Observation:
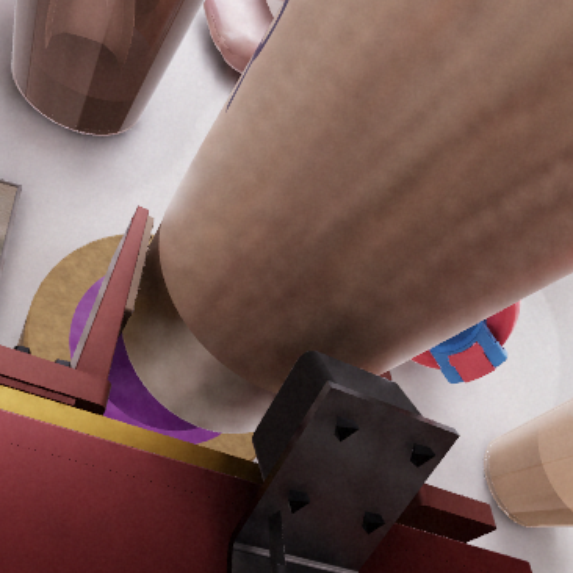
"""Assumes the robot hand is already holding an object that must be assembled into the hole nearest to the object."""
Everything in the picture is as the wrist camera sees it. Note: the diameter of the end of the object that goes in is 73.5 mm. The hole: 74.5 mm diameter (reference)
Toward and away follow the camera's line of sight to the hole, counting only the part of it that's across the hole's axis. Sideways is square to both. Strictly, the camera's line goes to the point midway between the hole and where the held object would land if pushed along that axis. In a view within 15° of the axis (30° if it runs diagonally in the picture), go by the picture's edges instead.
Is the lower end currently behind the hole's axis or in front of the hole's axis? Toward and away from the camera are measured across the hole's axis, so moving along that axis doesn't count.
in front
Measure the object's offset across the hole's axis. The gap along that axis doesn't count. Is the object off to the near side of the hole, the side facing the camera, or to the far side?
near
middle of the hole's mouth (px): (170, 348)
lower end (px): (219, 335)
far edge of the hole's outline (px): (216, 301)
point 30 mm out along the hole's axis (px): (196, 318)
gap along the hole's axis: 55 mm
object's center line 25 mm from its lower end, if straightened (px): (253, 302)
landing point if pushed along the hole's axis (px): (164, 390)
